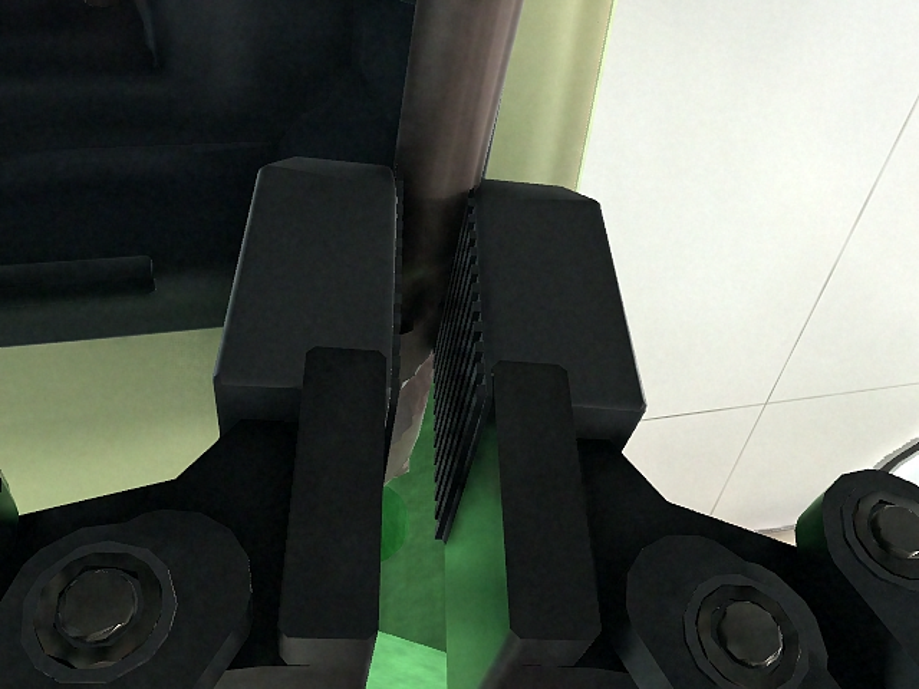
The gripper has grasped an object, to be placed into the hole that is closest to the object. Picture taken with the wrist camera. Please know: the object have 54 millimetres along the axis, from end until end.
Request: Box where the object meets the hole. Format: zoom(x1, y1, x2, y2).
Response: zoom(200, 100, 680, 580)
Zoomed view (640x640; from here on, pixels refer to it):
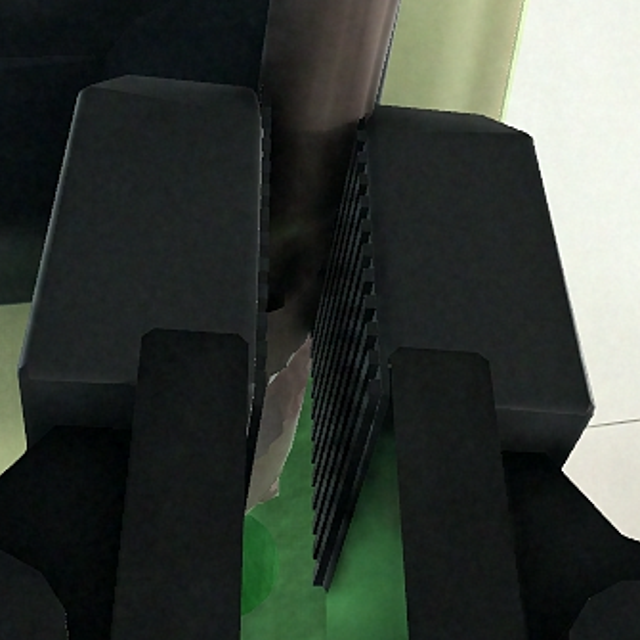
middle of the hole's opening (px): (209, 562)
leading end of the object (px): (239, 502)
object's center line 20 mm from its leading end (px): (271, 331)
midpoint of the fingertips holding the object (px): (293, 124)
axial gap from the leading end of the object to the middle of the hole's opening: 5.3 mm
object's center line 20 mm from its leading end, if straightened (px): (250, 308)
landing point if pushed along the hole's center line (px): (236, 544)
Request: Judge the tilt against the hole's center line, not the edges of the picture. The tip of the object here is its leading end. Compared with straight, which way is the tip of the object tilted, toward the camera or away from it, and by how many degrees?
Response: Away from the camera, 5°
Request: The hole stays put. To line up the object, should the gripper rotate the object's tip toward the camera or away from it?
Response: Rotate the tip 5° toward the camera.
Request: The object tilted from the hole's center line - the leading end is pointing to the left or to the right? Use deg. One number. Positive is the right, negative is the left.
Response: -4
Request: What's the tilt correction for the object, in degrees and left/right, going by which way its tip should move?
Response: 4° right
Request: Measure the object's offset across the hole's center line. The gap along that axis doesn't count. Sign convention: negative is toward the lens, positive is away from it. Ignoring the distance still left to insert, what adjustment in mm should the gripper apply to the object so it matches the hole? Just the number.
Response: -1.7
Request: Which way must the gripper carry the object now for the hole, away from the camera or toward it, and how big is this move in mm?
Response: Toward the camera, 1.7 mm.
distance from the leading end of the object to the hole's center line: 2.6 mm
